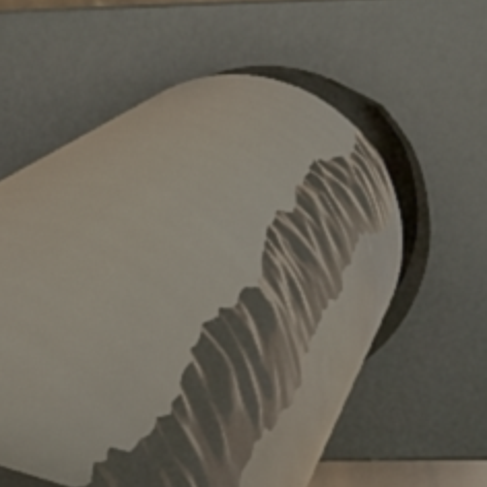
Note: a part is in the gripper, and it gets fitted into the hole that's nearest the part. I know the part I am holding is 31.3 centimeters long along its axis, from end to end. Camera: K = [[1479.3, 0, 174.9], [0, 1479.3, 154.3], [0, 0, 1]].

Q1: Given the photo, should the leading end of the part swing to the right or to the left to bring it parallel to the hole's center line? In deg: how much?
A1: 9° left
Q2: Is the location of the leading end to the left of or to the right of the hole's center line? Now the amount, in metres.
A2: 0.003 m left
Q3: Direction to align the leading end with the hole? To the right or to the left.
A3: Right
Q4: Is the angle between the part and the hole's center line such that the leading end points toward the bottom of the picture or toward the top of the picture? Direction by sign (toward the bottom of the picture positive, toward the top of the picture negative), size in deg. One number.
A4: -10
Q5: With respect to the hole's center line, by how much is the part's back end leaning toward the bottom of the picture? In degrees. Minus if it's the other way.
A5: +10
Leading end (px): (237, 236)
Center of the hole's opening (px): (262, 230)
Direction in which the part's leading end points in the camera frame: [0.27, -0.19, 0.95]
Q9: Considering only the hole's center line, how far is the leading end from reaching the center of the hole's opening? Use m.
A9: Hard to tell from nearly end-on: probably 0.000 to 0.017 m. A look from the side would settle it.
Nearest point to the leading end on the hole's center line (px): (260, 234)
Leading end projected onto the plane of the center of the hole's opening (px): (241, 232)
